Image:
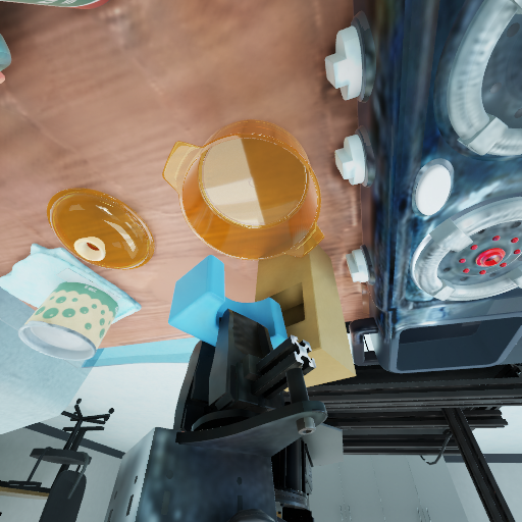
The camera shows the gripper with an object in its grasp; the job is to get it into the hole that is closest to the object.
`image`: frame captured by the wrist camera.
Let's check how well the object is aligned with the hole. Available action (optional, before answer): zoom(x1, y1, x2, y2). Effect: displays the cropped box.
zoom(140, 230, 340, 430)
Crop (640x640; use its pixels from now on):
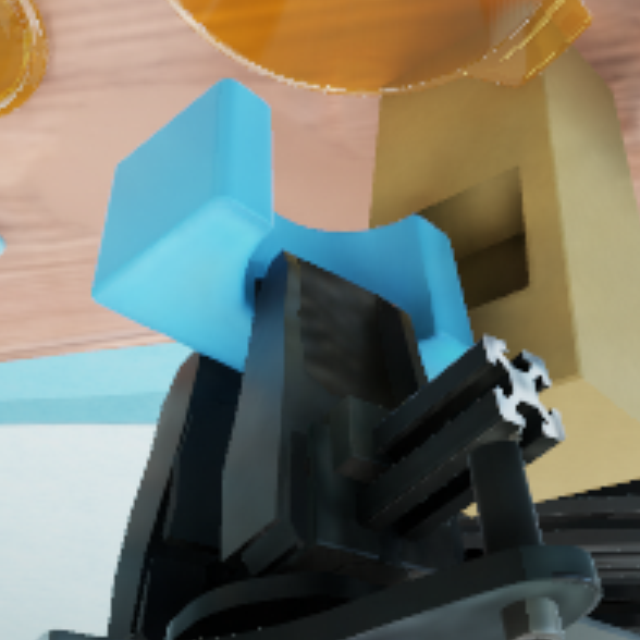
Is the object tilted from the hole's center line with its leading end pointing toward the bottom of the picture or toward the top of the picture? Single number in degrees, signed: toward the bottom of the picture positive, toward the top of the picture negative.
-3
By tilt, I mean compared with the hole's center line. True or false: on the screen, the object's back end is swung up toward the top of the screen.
False
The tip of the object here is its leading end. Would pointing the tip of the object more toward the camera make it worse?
No
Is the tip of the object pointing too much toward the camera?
No
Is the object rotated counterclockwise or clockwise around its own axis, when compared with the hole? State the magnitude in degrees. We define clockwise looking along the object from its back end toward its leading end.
counterclockwise, 10 deg
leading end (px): x=407, y=330
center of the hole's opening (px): x=458, y=249
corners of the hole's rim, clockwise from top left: x=402, y=218, x=519, y=164, x=530, y=287, x=395, y=337
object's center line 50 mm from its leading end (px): x=225, y=220
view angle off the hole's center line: 49 deg
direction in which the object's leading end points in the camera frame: [0.64, 0.54, 0.55]
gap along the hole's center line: 2 mm
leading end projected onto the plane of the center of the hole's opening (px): x=414, y=335
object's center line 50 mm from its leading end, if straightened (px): x=228, y=205
